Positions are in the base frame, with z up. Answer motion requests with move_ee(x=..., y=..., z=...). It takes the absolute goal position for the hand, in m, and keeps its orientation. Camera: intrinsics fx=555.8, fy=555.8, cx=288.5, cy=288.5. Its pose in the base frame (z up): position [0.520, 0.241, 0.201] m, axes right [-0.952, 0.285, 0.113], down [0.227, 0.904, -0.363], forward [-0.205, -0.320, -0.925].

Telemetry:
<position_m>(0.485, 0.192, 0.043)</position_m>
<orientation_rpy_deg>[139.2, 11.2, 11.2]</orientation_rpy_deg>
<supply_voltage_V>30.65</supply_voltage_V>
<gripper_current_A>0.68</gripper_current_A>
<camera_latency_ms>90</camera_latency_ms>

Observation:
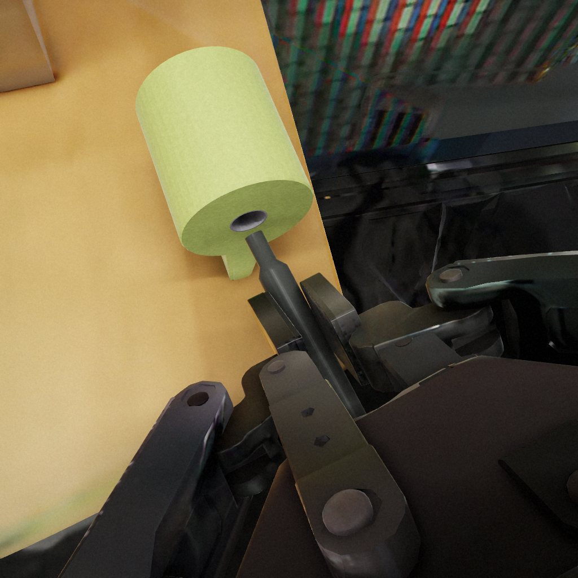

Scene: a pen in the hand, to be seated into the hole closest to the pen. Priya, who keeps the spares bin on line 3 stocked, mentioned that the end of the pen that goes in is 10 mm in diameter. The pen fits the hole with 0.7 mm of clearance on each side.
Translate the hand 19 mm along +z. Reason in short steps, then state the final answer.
Now at (0.485, 0.192, 0.043)
Move by (0.000, 0.000, 0.019)
x: 0.485 + 0.000 = 0.485
y: 0.192 + 0.000 = 0.192
z: 0.043 + 0.019 = 0.062
So: move_ee(x=0.485, y=0.192, z=0.062)

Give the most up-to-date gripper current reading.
0.68 A

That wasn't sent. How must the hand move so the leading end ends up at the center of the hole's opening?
move_ee(x=0.485, y=0.187, z=0.042)
